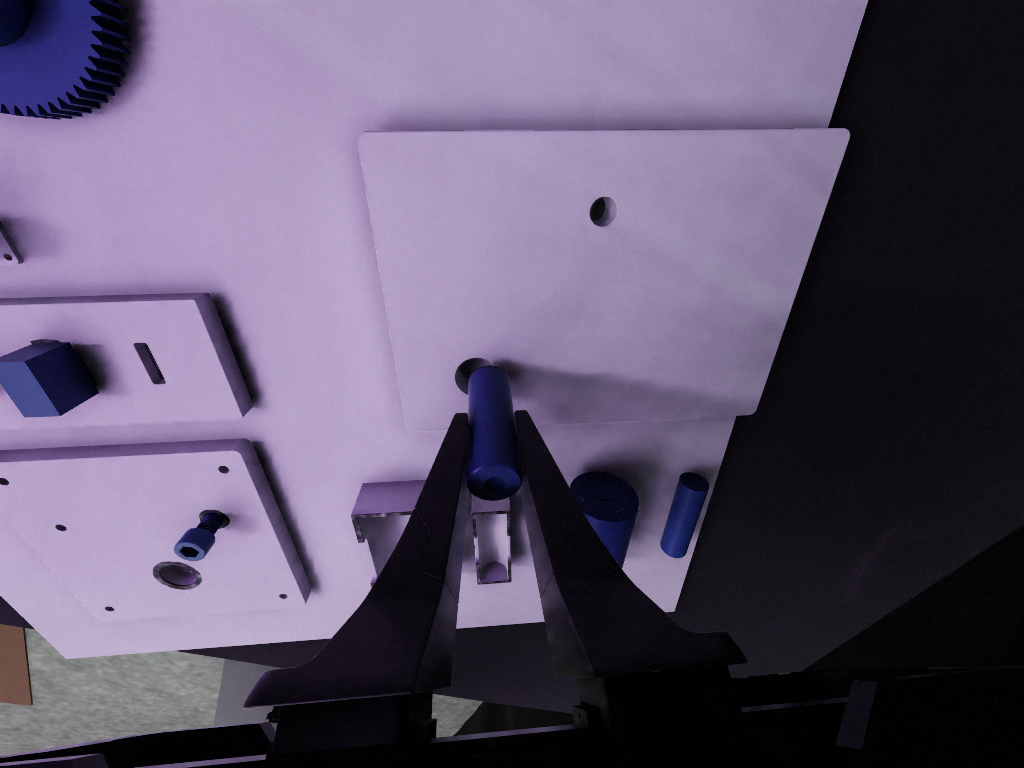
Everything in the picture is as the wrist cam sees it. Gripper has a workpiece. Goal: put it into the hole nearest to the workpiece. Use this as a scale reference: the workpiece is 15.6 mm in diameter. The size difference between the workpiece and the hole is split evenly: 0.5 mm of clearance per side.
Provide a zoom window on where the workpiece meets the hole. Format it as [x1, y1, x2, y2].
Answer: [400, 310, 590, 500]
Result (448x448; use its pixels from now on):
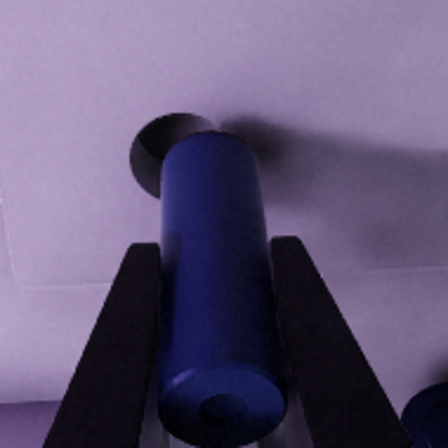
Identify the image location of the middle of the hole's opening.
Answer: (181, 159)
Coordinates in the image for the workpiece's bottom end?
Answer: (210, 169)
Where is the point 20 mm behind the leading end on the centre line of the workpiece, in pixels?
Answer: (214, 250)
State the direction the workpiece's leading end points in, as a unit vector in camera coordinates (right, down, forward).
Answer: [-0.08, -0.59, 0.80]
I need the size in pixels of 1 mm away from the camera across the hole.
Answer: 5.4
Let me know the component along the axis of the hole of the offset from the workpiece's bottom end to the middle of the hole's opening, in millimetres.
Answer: 5
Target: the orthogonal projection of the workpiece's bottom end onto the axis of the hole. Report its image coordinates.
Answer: (181, 172)
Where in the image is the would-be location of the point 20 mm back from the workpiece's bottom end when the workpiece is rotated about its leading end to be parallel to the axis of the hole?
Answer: (213, 236)
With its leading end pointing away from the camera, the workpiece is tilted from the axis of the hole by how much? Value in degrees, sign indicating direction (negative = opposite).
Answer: -7
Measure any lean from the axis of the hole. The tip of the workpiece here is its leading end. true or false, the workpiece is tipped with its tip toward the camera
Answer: true
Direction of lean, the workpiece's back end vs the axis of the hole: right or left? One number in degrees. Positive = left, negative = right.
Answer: -1
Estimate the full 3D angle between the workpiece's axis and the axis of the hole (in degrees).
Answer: 7
